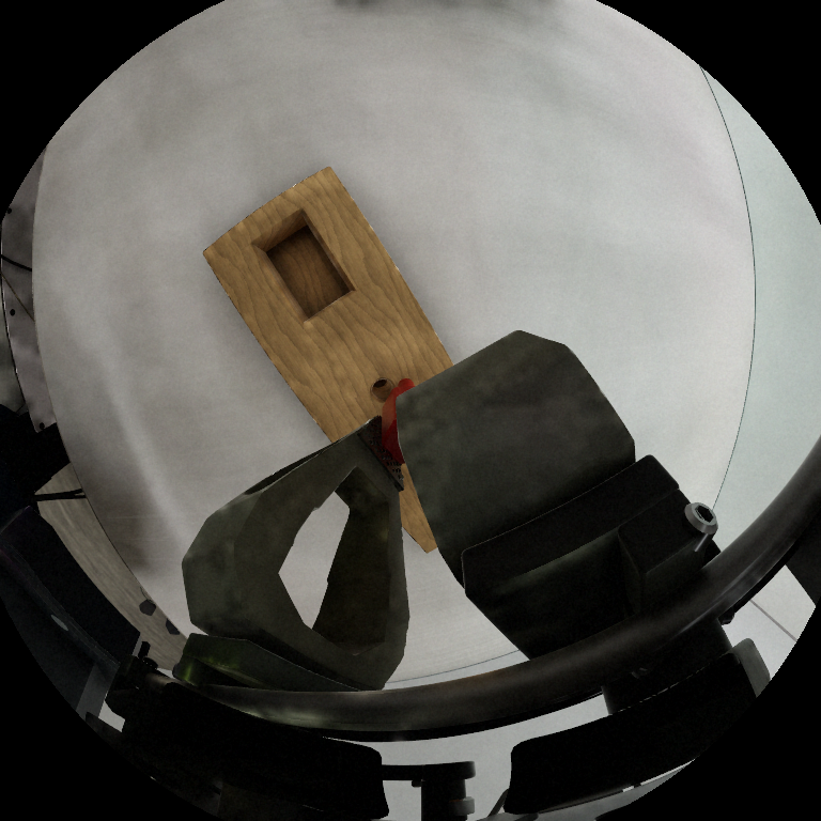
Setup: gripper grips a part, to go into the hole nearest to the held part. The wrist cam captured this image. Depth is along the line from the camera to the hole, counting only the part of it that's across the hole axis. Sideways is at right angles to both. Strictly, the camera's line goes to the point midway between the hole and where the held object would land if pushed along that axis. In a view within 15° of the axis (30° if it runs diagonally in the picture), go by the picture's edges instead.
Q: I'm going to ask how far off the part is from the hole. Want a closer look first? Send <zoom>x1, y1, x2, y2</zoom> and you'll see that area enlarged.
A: <zoom>350, 320, 470, 440</zoom>
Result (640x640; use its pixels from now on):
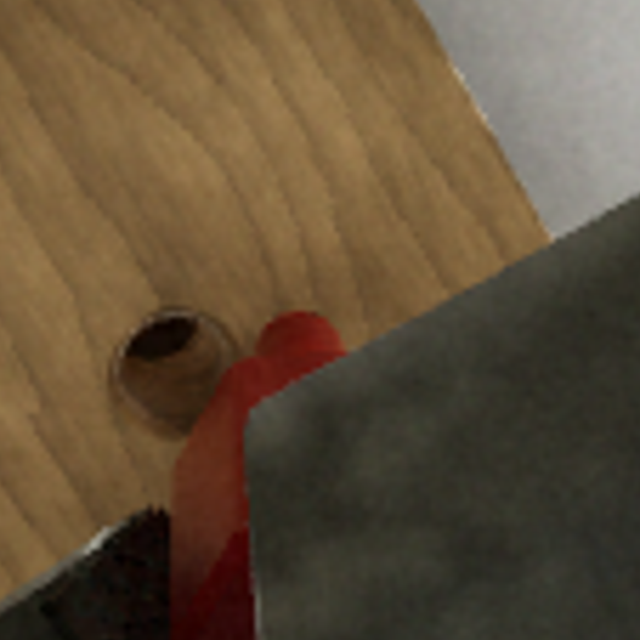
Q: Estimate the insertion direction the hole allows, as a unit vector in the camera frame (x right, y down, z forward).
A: [-0.19, -0.31, 0.93]
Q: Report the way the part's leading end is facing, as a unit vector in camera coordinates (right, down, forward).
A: [-0.07, -0.49, 0.87]
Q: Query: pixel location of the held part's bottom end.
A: (295, 326)
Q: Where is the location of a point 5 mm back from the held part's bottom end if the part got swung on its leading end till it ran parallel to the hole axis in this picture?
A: (306, 341)
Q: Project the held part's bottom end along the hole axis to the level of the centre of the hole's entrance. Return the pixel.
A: (291, 322)
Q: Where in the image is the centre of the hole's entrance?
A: (176, 375)
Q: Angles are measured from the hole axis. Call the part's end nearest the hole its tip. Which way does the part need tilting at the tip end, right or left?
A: Left
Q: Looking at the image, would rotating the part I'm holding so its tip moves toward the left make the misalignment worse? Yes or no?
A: No
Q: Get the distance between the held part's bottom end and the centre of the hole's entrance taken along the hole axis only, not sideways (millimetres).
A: 1.7 mm
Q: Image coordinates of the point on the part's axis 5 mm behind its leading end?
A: (298, 353)
